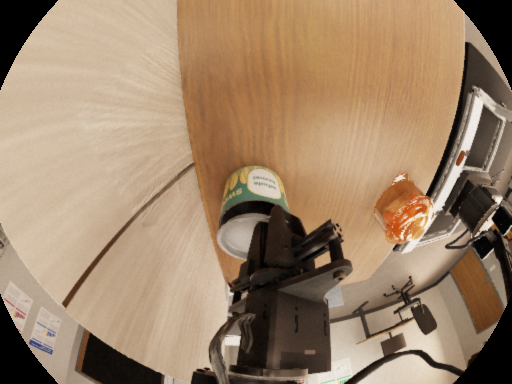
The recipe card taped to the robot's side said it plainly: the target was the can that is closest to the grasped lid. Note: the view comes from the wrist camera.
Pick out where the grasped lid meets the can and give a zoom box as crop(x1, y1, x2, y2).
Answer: crop(180, 160, 310, 290)
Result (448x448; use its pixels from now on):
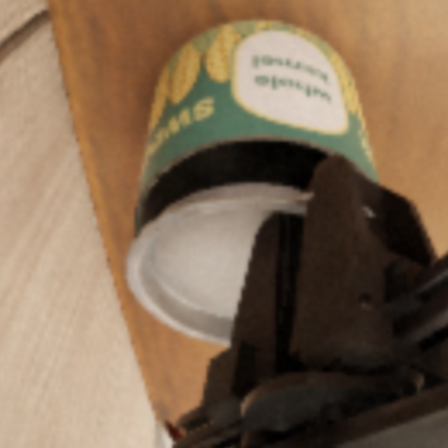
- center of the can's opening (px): (260, 232)
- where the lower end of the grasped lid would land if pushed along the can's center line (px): (259, 244)
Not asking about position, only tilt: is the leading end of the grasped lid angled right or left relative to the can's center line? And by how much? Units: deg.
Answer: right, 4°
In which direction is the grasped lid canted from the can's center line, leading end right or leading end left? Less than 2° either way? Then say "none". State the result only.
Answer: right
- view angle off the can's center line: 47°
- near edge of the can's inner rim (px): (256, 138)
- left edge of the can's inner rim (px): (140, 235)
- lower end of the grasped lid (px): (260, 260)
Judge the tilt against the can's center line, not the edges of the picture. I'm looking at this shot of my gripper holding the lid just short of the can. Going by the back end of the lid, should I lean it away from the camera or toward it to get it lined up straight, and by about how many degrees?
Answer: Toward the camera, 4°
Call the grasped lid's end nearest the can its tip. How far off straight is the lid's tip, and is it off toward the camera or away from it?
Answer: 4°, toward the camera
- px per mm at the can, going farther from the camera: 2.6
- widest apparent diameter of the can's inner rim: 239 px
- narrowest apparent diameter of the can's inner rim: 162 px
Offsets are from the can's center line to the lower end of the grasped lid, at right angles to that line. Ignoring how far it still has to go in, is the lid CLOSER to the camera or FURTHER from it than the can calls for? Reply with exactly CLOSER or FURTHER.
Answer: FURTHER
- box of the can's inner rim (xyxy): [141, 139, 380, 302]
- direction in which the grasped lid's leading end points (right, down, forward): [0.04, -0.66, 0.75]
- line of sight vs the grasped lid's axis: 54°
